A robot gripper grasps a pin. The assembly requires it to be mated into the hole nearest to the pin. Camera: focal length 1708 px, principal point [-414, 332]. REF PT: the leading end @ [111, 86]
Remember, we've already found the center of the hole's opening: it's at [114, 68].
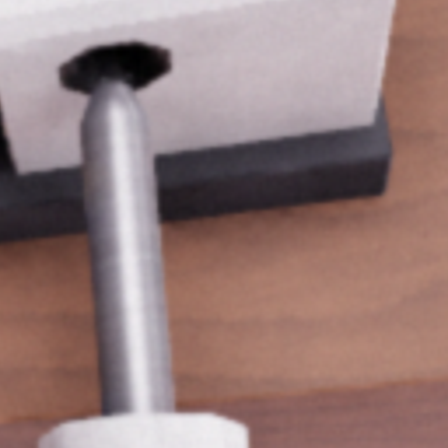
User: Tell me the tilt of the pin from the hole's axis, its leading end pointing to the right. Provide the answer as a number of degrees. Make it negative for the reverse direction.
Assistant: 2

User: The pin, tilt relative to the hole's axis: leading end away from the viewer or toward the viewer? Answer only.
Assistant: toward

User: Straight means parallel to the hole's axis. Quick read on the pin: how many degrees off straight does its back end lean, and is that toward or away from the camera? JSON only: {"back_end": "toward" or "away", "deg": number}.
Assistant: {"back_end": "away", "deg": 6}

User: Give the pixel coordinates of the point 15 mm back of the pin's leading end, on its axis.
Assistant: [127, 279]

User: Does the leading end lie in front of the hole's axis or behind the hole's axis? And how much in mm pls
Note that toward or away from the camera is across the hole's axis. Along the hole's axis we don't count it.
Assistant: 0.2 mm behind

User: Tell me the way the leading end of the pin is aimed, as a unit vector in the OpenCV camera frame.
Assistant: [0.00, -0.97, 0.24]

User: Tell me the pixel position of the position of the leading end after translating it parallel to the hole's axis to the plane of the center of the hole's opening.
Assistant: [109, 70]

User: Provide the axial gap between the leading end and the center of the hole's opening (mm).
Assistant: 1.3
